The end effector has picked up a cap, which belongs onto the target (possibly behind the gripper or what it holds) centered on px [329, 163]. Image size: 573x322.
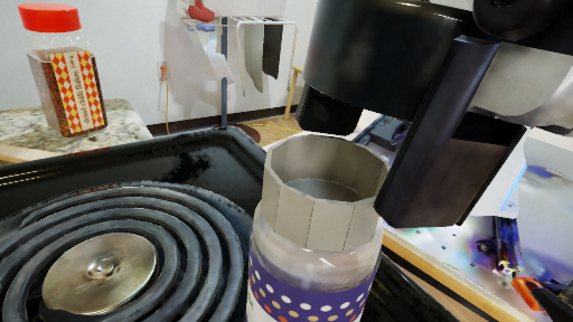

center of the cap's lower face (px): (385,95)
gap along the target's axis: 23 mm
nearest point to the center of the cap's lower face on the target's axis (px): (344,88)
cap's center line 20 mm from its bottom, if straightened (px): (408,10)
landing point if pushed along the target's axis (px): (364,171)
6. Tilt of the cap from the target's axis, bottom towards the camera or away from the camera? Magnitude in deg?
towards, 3.7 deg
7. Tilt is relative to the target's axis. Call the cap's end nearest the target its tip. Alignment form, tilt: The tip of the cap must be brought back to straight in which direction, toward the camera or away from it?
The tip must be brought back 3.7° away from the camera.
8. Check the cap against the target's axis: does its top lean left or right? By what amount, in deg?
right, 4.6 deg
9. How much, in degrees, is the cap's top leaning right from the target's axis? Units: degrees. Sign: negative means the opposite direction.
+4.6
